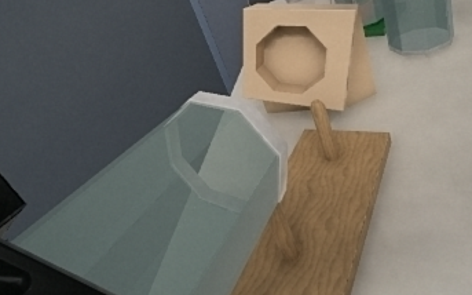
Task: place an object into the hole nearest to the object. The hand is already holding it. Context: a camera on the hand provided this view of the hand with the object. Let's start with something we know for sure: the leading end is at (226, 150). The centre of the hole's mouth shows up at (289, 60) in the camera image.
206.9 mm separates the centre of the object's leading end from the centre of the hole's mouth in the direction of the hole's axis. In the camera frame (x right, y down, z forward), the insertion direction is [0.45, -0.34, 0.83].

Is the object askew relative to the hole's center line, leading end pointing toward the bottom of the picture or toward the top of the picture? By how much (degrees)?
up, 6°
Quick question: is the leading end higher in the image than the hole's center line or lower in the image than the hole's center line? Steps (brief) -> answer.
Leading end at (226, 150), hole at (289, 60)
Gap along the axis ≈ 206.9 mm
Pushed straight in, it lands at (294, 65)
Its miss has a component of 3.9 px toward the bottom of the picture
Scale that way ≈ 0.84 px/mm
Offset = 3.9 / 0.84 = 4.6 mm
Final answer: lower
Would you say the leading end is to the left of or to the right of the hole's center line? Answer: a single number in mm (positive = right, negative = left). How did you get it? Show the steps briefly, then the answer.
Leading end at (226, 150), hole at (289, 60)
Gap along the axis ≈ 206.9 mm
Pushed straight in, it lands at (294, 65)
Its miss has a component of 5.5 px right
Scale that way ≈ 0.88 px/mm
Offset = 5.5 / 0.88 = 6.2 mm
Final answer: 6.2
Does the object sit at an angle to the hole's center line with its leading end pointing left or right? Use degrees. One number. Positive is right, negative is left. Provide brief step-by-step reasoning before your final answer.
Leading end at (226, 150)
50 mm back along its center line: (183, 202)
If it were straight, that would be at (189, 197)
The difference has a component of 7.7 px left
At about 1.8 px/mm, that's 7.7 / 1.8 = 4.3 mm
Its rear end leans asin(4.3 / 50) = 5° that way, so its leading end points right
Final answer: 5
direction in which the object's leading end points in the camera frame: [0.52, -0.41, 0.75]
